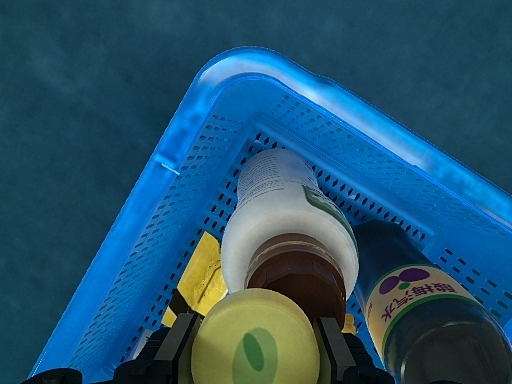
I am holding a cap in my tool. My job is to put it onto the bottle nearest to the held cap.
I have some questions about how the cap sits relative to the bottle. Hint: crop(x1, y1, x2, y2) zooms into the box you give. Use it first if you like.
crop(130, 84, 430, 384)
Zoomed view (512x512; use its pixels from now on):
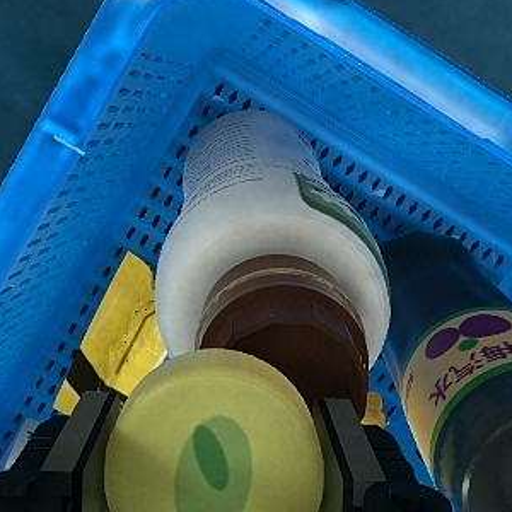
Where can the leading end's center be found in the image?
(215,446)
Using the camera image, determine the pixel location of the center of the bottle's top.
(287,392)
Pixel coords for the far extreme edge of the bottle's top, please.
(292,465)
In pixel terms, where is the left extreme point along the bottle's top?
(205,397)
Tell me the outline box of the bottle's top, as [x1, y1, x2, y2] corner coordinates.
[206, 316, 368, 464]
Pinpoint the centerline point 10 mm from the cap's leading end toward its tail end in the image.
(214,466)
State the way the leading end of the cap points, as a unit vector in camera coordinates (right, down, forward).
[0.03, -0.03, 1.00]
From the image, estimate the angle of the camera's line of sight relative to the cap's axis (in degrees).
21
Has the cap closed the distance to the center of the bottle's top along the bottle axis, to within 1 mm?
No
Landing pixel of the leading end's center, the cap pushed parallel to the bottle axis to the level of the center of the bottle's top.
(216,421)
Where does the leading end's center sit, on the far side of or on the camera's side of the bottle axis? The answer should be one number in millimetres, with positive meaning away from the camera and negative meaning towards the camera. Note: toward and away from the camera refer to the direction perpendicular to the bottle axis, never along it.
6
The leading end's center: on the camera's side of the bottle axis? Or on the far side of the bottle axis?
Far side
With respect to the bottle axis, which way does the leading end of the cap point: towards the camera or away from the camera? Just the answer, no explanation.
Away
